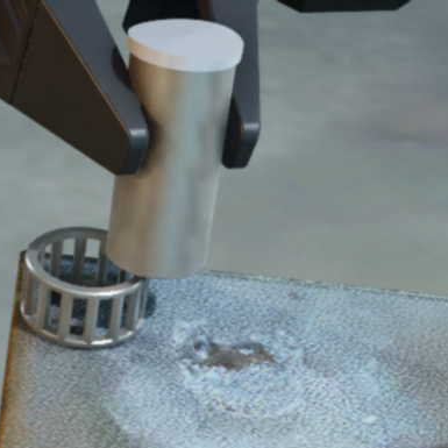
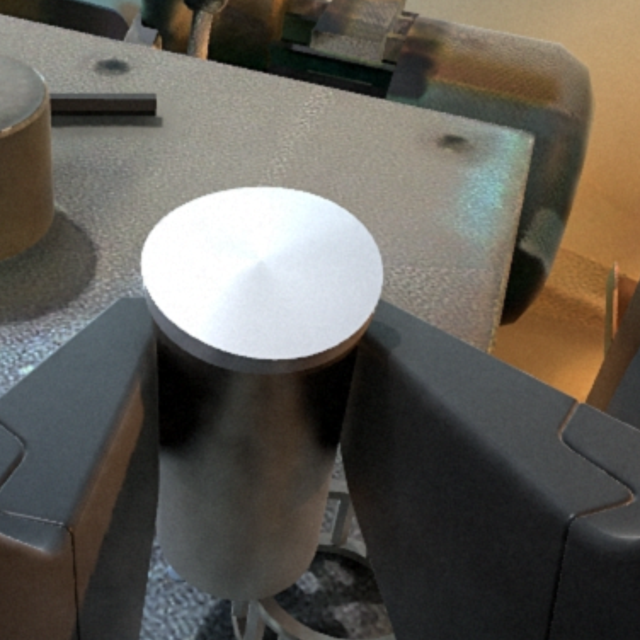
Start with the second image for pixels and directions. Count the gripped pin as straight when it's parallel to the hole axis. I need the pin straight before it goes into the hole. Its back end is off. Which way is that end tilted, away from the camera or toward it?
Toward the camera.
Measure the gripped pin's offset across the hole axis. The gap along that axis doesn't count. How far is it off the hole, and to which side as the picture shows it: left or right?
13.1 mm to the left
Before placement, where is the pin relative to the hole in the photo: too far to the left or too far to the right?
It's too far to the left.
